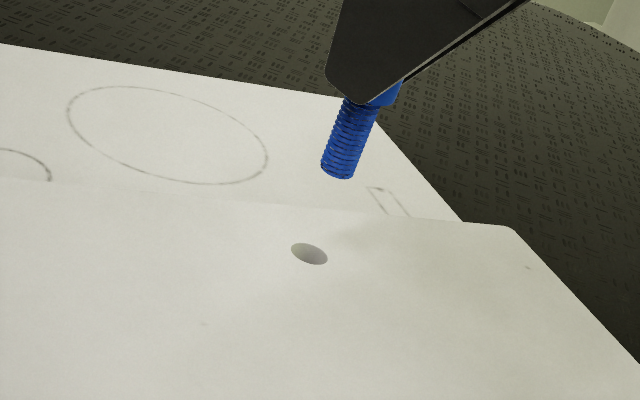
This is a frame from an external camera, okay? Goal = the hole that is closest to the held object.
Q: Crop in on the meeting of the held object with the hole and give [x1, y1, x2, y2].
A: [190, 50, 430, 290]
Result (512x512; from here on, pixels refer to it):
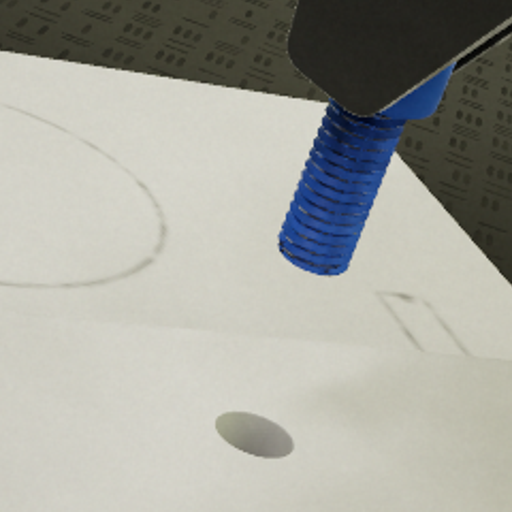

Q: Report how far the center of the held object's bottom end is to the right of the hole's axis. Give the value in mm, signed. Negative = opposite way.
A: -0.9

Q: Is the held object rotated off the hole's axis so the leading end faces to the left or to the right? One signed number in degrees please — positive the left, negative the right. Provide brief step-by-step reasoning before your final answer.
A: Leading end at (312, 254)
10 mm back along its center line: (342, 174)
If it were straight, that would be at (342, 171)
The difference has a component of 1.5 px to the right
At about 9.58 px/mm, that's 1.5 / 9.58 = 0.2 mm
Its top leans asin(0.2 / 10) = 1° that way, so its leading end points to the left
Answer: 1

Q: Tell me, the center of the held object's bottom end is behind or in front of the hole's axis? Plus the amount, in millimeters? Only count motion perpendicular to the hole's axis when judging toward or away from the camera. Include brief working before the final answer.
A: Leading end at (312, 254), hole at (254, 433)
Gap along the axis ≈ 22.1 mm
Pushed straight in, it lands at (249, 425)
Its miss has a component of 5.9 px away from the viewer
Scale that way ≈ 4.33 px/mm
Offset = 5.9 / 4.33 = 1.4 mm
Answer: behind, 1.4 mm

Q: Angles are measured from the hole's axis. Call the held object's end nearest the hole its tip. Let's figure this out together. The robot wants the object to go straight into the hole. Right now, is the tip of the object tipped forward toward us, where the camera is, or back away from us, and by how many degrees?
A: Back away from us, 4 degrees.

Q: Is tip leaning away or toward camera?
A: away

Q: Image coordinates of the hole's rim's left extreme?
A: (216, 419)

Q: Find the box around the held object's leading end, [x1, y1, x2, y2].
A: [275, 232, 348, 276]

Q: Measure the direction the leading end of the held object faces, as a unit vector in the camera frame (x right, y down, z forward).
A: [-0.31, 0.81, 0.49]
